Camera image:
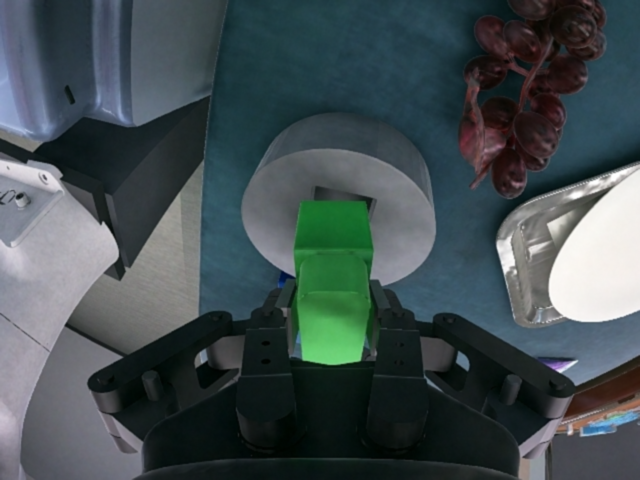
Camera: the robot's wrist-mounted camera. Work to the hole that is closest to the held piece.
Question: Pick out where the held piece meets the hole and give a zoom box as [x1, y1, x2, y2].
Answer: [260, 120, 520, 380]
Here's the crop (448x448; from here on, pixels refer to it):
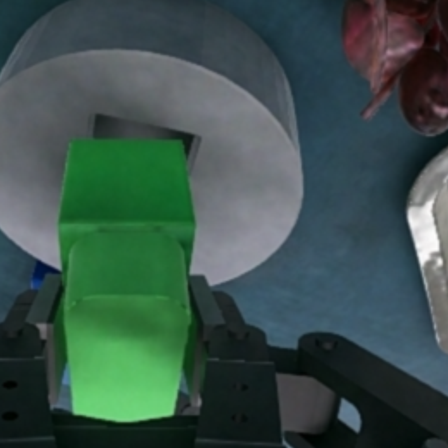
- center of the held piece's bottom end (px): (124, 223)
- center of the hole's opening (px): (130, 198)
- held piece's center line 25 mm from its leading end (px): (125, 281)
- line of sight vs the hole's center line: 47.8 deg
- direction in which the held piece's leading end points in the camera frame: [0.03, -0.64, 0.77]
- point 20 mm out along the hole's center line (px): (120, 244)
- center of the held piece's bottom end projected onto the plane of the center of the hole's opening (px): (130, 194)
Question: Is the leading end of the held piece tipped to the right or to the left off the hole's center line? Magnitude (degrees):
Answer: 7.6 deg left
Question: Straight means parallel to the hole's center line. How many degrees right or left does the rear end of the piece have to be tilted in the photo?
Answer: 7.6° left.
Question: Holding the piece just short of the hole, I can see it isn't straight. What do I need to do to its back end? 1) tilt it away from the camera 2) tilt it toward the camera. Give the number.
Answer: 1
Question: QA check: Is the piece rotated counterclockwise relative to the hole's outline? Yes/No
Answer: Yes
